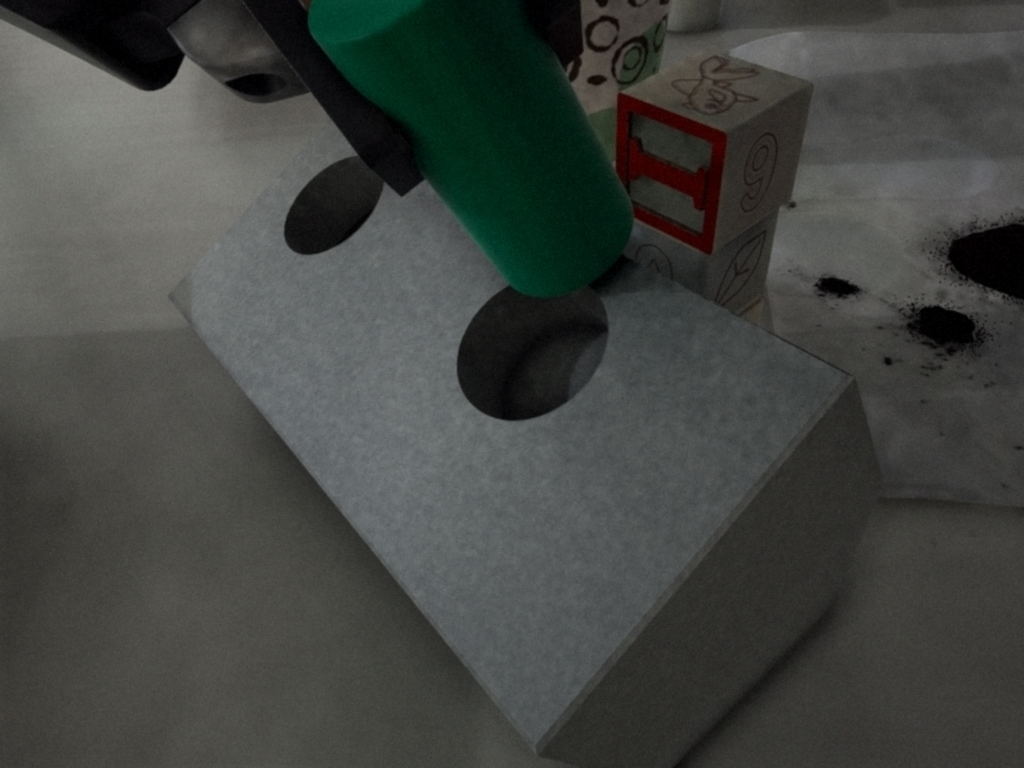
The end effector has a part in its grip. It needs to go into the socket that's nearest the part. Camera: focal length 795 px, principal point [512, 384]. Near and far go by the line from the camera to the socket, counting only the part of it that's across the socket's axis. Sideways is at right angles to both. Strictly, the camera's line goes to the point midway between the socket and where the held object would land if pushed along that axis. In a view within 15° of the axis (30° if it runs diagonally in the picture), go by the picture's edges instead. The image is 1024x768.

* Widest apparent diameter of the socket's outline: 167 px
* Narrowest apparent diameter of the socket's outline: 128 px
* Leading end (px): [564, 236]
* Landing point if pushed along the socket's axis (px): [568, 242]
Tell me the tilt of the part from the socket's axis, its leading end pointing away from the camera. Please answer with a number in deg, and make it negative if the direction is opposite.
-1
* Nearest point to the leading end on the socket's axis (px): [524, 338]
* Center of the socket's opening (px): [529, 344]
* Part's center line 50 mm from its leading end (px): [425, 25]
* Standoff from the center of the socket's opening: 2 mm
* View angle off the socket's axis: 42°
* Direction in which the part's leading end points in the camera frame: [0.46, 0.48, 0.75]
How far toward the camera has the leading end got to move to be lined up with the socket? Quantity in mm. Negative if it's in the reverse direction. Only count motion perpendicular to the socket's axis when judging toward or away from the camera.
+15
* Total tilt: 1°
